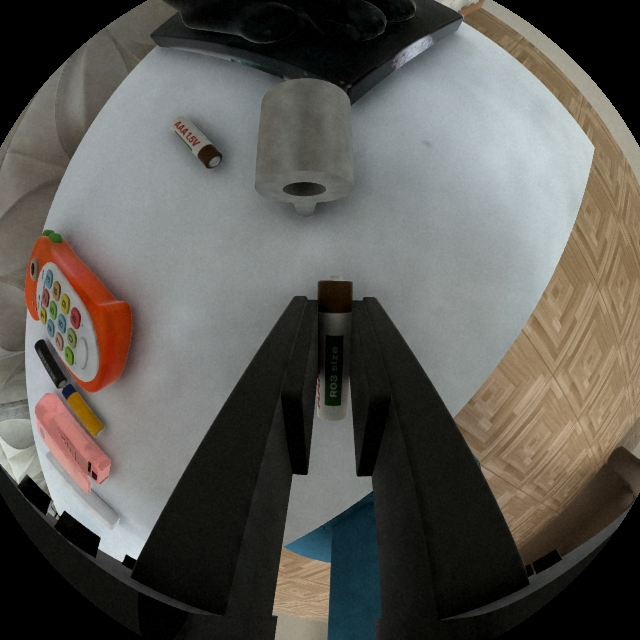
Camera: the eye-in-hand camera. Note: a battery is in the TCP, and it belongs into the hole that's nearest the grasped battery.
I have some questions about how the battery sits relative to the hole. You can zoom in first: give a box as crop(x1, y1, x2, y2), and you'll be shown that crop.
crop(100, 100, 450, 450)
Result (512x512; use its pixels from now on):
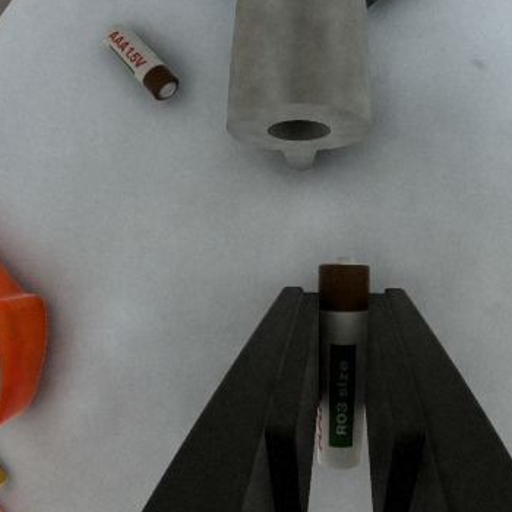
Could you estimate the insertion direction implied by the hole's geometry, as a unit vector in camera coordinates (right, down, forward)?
[0.00, -0.98, -0.18]
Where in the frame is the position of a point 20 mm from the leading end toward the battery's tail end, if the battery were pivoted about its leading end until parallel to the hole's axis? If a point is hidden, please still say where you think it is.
(343, 357)
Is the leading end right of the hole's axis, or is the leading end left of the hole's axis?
right
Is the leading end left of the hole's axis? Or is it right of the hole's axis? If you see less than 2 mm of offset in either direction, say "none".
right
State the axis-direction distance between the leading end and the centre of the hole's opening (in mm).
26.8
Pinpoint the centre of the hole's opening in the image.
(299, 131)
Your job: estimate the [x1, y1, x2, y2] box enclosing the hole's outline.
[267, 120, 331, 140]
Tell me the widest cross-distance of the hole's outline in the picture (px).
64
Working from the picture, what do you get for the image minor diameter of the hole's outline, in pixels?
21
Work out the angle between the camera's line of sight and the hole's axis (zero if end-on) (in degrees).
70
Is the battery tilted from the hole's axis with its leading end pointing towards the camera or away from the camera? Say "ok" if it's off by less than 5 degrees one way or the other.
ok
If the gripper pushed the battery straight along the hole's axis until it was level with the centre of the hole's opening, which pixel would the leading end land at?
(343, 125)
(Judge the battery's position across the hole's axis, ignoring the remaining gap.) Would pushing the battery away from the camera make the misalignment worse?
No
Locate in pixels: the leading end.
(344, 257)
